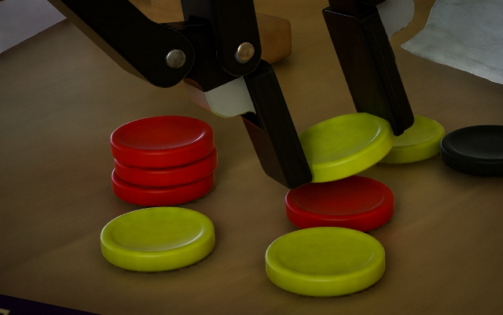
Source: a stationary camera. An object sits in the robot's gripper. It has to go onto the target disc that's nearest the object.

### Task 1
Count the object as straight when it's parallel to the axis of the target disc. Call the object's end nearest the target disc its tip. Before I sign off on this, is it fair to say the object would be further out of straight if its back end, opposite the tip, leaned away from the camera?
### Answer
No
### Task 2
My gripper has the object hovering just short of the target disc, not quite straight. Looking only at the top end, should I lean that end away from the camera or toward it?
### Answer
Away from the camera.
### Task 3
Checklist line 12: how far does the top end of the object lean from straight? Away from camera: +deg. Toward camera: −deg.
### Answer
-3°
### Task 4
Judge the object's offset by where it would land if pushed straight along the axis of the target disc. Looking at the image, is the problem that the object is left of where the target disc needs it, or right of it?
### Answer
It's right of it.
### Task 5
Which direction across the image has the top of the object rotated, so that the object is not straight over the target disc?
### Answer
Left
